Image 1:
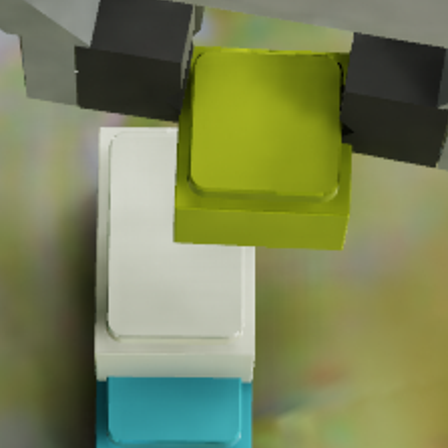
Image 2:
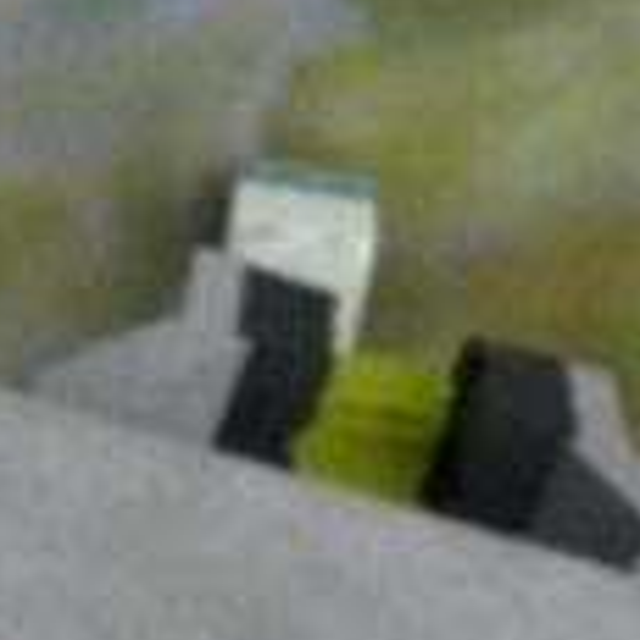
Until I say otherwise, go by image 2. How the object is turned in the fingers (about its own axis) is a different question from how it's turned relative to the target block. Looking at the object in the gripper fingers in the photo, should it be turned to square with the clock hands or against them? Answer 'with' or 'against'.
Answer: with

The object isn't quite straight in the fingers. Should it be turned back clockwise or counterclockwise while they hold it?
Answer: It should be turned back clockwise, 8 degrees.

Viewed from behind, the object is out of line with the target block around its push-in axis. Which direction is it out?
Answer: Clockwise

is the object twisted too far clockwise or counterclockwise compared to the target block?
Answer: clockwise

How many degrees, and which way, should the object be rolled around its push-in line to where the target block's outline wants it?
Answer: 2° counterclockwise.

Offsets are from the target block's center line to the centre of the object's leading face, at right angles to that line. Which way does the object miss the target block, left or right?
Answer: right
